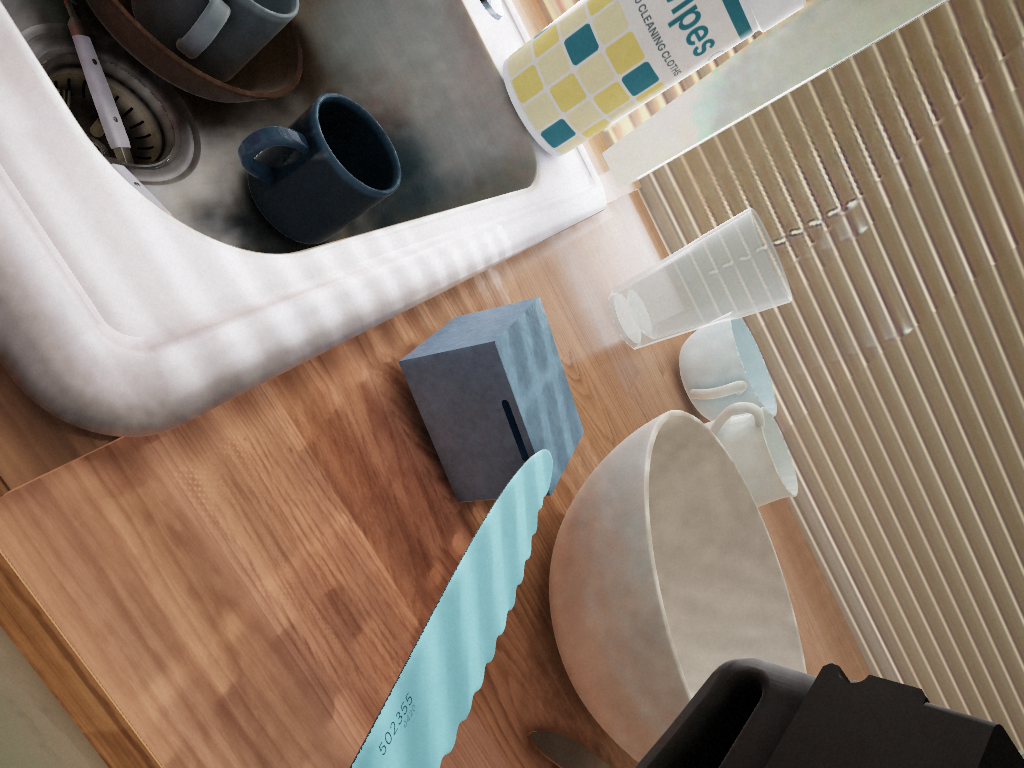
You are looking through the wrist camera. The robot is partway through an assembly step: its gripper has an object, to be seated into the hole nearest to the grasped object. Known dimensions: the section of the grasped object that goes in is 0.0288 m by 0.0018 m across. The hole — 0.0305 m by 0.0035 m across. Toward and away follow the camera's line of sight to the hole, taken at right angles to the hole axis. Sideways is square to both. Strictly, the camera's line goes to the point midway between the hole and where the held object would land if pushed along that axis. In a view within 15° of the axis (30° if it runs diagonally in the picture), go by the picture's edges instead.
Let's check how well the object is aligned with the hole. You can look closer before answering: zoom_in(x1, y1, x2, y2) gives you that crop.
zoom_in(320, 320, 680, 680)
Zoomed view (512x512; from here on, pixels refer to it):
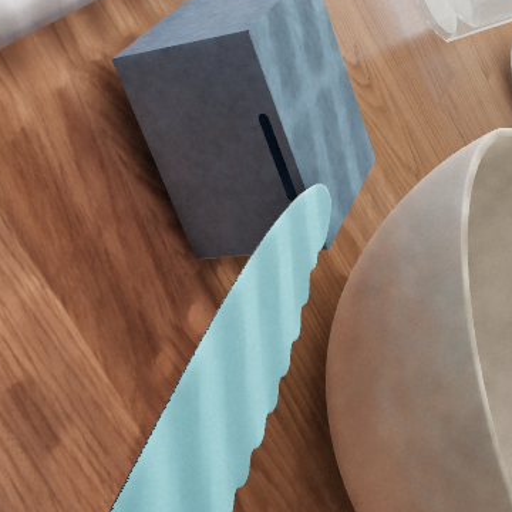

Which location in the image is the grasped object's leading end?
(328, 193)

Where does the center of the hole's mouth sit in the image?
(278, 158)

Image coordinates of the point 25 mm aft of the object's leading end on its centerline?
(301, 244)

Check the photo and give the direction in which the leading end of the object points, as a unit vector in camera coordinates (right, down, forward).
[0.35, -0.45, 0.82]

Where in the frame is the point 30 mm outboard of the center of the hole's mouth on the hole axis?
(239, 212)

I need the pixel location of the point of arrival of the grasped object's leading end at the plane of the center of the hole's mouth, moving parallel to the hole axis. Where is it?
(331, 188)

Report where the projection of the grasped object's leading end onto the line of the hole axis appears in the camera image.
(274, 163)

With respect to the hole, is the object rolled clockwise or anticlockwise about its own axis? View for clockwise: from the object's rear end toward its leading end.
Clockwise

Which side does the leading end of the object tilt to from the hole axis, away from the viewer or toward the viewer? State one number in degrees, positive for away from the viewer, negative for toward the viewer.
-1

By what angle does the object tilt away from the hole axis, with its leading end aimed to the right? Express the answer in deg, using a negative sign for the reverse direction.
-1

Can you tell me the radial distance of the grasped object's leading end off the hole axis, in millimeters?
18.3
